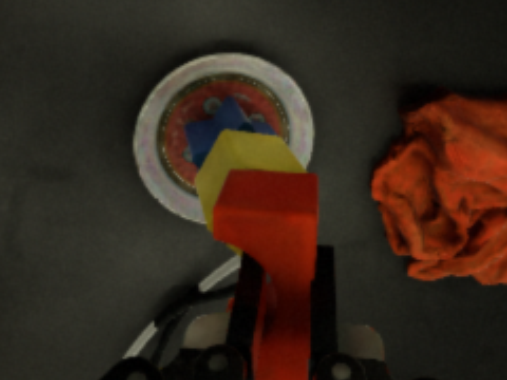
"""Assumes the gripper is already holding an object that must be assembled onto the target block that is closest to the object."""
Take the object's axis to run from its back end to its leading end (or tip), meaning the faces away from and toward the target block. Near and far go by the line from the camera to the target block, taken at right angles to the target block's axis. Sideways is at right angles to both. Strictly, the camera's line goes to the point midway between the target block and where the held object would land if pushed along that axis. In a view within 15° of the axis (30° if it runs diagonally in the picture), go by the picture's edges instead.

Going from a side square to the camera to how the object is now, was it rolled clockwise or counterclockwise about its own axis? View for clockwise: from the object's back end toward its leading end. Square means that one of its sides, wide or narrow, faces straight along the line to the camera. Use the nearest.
Counterclockwise
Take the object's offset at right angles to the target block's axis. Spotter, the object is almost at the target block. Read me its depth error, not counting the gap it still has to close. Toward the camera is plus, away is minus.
-7.9 mm
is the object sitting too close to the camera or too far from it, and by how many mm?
too far from the camera, 7.9 mm
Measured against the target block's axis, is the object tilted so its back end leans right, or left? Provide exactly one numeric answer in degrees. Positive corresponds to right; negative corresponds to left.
-17.2
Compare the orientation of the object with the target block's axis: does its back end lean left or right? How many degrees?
Left, 17.2 degrees
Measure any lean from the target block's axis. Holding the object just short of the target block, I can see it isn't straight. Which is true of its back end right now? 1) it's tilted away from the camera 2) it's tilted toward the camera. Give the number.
2
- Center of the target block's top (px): [265, 216]
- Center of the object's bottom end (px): [271, 250]
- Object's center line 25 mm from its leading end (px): [264, 294]
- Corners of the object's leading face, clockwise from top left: [228, 167], [318, 172], [309, 326], [229, 320]
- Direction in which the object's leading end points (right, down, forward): [0.10, -0.34, 0.94]
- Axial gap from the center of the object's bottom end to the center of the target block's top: 8.9 mm
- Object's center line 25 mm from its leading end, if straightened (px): [292, 295]
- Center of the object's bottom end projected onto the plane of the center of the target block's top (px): [264, 237]
